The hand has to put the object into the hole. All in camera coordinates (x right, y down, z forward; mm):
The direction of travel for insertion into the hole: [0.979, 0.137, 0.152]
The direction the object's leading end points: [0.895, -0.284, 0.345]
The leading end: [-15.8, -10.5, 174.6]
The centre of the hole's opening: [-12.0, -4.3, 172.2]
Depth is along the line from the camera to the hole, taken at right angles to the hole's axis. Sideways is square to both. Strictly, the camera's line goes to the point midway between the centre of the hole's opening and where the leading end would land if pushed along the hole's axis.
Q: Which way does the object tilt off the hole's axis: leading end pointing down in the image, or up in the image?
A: up

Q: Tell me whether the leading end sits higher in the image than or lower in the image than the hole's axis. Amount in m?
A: higher, 0.0055 m

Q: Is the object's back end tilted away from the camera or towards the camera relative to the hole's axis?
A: towards
